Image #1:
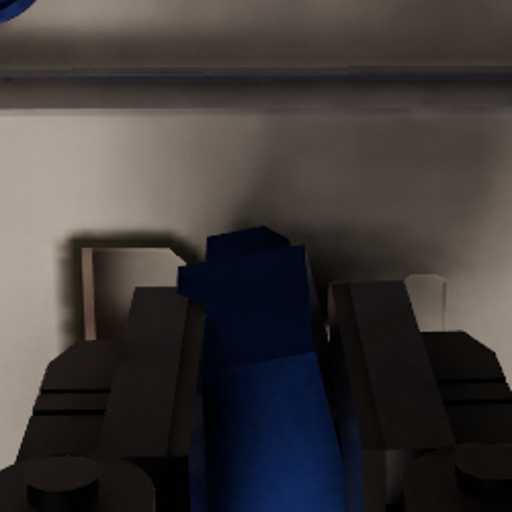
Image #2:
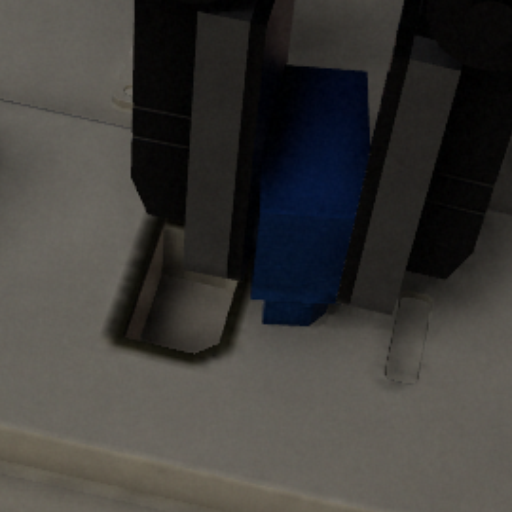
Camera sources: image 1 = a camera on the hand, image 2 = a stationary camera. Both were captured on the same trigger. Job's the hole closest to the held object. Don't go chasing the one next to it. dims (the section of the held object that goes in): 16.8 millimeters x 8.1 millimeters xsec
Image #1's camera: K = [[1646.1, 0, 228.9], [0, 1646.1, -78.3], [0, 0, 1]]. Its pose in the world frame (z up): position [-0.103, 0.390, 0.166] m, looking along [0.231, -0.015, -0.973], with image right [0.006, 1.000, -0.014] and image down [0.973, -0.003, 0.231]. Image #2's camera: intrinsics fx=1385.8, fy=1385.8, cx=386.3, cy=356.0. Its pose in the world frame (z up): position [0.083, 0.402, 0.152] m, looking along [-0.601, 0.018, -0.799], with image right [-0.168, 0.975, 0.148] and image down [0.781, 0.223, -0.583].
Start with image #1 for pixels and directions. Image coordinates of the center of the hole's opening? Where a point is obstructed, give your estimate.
(139, 340)
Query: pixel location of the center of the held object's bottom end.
(263, 301)
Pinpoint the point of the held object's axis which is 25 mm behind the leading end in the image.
(270, 464)
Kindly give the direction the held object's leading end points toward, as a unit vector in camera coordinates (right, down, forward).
[0.00, -0.33, 0.94]
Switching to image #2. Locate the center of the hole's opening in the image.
(188, 284)
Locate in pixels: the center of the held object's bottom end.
(294, 269)
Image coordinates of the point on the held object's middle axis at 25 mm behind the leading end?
(314, 145)
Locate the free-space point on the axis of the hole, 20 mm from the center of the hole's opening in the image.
(194, 174)
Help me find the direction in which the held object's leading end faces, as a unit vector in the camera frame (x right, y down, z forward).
[-0.15, 0.50, 0.86]
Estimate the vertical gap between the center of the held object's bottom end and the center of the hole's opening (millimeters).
1.5 mm
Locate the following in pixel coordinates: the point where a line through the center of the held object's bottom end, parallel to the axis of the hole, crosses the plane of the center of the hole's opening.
(293, 276)
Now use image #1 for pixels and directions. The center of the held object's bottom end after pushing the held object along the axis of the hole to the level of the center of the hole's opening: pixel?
(263, 294)
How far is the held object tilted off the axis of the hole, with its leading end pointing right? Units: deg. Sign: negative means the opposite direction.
-1
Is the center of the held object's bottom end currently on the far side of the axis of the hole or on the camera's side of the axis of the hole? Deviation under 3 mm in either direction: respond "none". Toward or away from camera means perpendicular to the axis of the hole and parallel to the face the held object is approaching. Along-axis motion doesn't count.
Camera's side
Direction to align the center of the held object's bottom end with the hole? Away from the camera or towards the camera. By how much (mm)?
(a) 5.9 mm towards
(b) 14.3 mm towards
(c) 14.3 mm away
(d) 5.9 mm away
d
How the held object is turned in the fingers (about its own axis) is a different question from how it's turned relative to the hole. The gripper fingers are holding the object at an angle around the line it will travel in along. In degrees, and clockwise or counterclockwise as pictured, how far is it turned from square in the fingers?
11 degrees, counterclockwise
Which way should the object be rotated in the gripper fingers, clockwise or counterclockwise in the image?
Clockwise
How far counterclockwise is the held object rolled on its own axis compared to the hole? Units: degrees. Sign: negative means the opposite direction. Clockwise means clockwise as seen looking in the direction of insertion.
12
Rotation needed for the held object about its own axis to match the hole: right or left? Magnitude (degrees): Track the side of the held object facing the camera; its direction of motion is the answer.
Right, 12 degrees
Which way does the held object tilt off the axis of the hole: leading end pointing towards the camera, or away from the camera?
Towards
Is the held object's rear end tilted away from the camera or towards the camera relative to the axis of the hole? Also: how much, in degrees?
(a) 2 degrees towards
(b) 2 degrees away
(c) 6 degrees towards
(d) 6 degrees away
d
